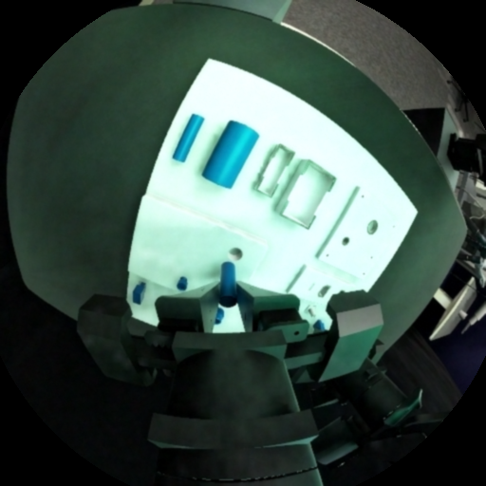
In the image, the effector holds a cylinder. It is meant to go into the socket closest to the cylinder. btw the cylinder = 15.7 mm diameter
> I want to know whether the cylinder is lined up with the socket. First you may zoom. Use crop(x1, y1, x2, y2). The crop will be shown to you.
crop(180, 220, 280, 320)
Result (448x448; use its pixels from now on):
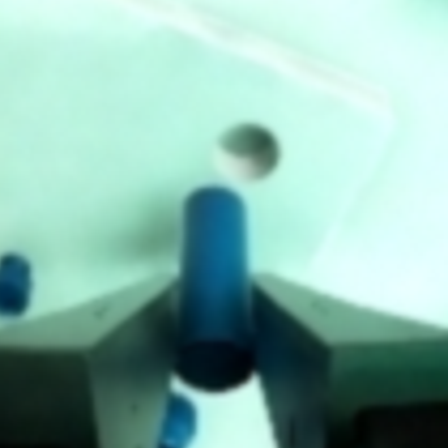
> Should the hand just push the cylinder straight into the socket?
Not yet. Swing the cylinder's tail end 6° to the near side, pivoting on its leading end. Move the cylinder 8.5 mm right and 5.5 mm to the near side. Then guide it straight in.
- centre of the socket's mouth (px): (246, 154)
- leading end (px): (214, 210)
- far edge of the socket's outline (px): (247, 183)
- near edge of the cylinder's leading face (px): (212, 184)
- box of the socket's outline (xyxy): [213, 124, 279, 182]
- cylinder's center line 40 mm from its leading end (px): (214, 335)
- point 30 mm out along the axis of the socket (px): (251, 219)
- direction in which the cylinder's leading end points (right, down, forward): [-0.06, -0.51, 0.85]
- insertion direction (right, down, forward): [-0.08, -0.43, 0.90]
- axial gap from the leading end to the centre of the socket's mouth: 17.1 mm
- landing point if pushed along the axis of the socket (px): (213, 174)
